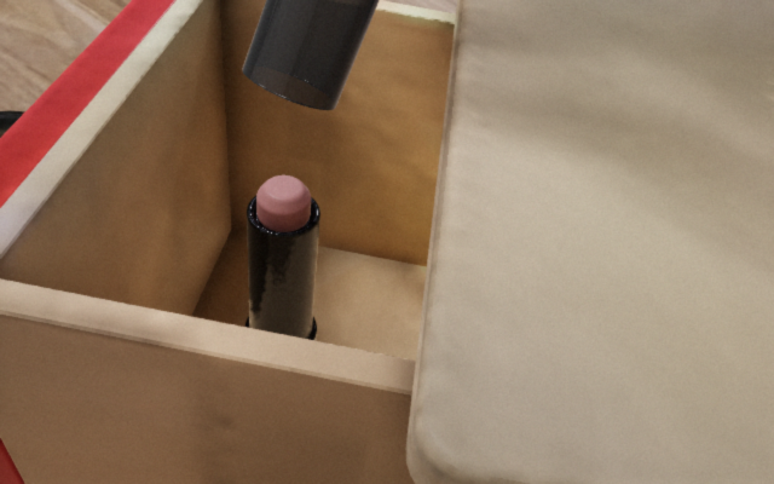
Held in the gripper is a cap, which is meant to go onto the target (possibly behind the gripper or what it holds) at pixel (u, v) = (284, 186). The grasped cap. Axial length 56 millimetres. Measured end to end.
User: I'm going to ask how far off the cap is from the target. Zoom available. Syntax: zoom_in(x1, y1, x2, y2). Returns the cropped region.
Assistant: zoom_in(140, 10, 430, 300)
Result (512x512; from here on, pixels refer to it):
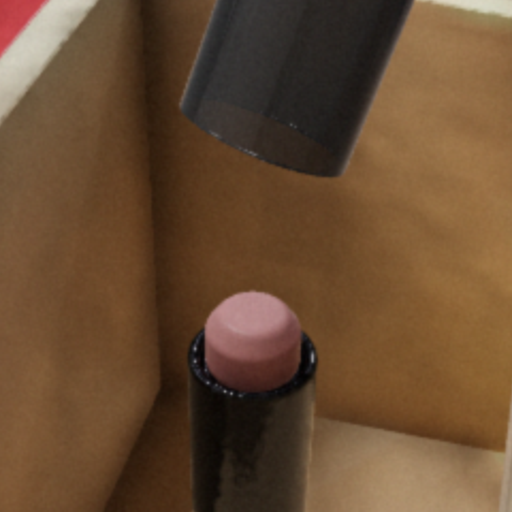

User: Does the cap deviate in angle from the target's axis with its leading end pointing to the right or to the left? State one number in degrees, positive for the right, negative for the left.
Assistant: -18

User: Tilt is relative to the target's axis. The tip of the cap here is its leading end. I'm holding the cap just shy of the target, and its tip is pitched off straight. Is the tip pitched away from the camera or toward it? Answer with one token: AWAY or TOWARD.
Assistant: TOWARD

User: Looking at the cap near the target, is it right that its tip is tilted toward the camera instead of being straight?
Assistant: Yes

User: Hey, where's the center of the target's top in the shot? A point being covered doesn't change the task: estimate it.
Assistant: (254, 311)

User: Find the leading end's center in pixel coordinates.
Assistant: (263, 137)

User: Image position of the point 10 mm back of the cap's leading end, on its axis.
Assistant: (297, 48)

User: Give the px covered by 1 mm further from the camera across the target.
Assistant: 5.4

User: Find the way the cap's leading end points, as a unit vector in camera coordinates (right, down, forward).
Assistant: [-0.40, 0.83, 0.38]

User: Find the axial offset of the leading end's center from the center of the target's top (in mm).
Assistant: 23.9 mm

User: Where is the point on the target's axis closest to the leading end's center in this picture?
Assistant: (261, 139)

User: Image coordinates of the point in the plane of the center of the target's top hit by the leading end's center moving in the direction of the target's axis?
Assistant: (257, 309)
